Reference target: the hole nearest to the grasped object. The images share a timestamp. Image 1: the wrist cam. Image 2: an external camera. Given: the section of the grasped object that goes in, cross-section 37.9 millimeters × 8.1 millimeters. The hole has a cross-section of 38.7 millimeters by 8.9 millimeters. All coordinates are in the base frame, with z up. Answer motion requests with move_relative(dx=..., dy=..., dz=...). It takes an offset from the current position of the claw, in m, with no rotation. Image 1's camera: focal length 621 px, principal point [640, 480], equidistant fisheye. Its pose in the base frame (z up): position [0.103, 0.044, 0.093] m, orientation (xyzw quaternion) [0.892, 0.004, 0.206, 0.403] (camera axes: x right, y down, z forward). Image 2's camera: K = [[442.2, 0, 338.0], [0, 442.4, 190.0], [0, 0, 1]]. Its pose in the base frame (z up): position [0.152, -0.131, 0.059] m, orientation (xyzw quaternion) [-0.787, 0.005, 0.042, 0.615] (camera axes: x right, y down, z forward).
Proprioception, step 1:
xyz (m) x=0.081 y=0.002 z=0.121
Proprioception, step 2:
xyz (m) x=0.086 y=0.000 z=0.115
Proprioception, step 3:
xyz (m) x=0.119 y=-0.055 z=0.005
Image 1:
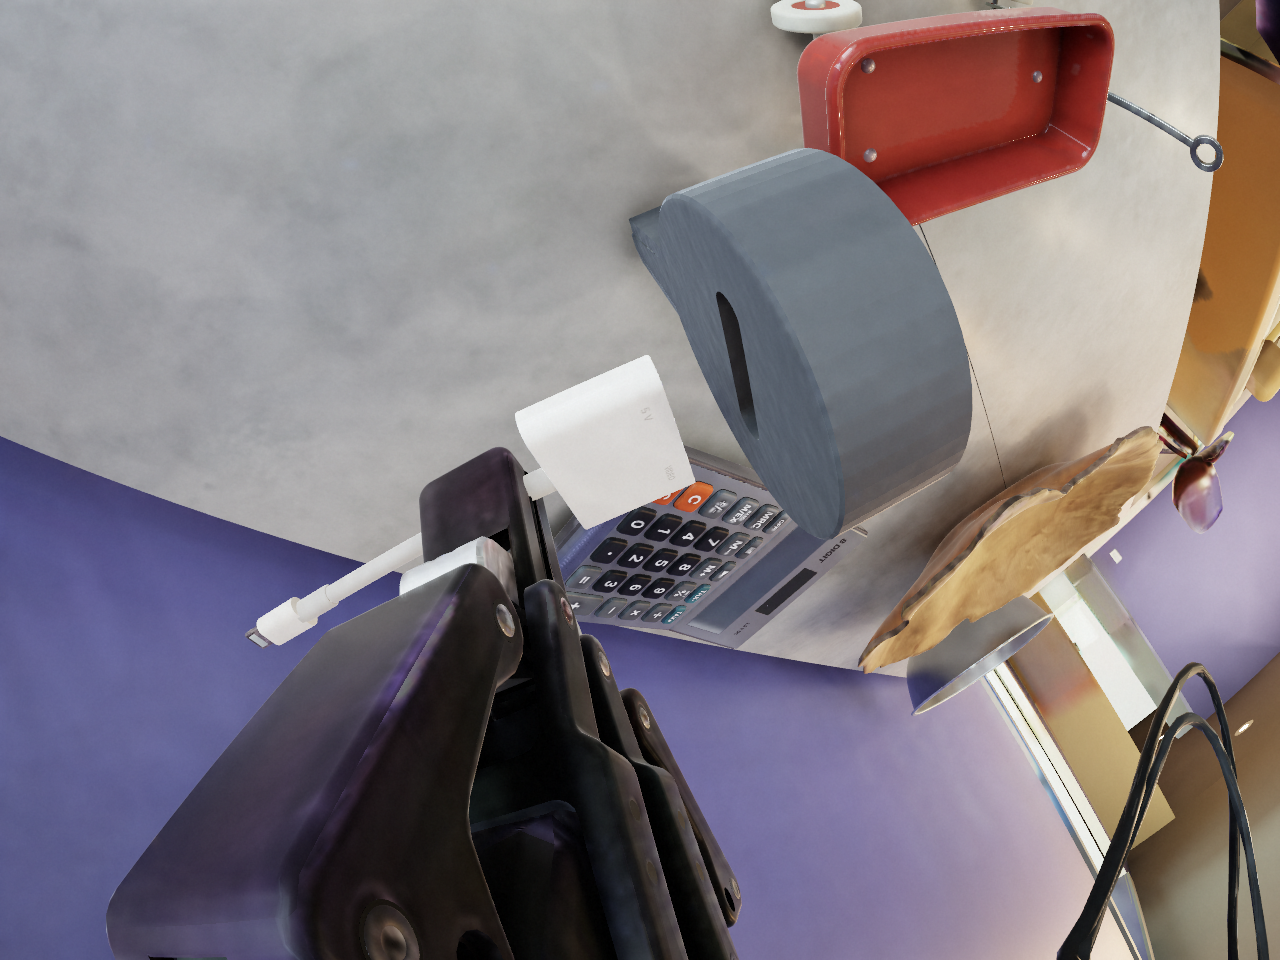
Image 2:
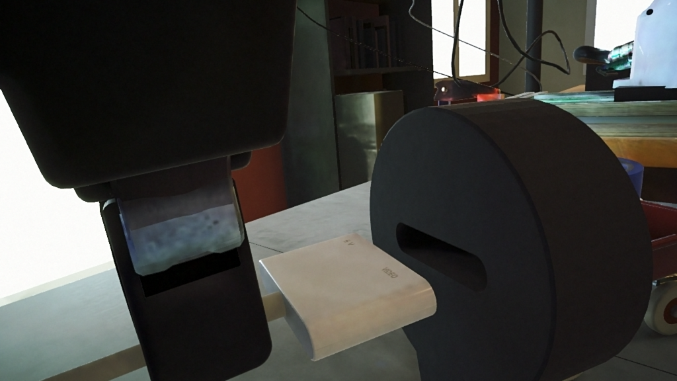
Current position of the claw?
x=0.119 y=-0.055 z=0.005
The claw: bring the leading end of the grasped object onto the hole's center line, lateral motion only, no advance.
move_relative(dx=-0.002, dy=0.004, dz=-0.001)
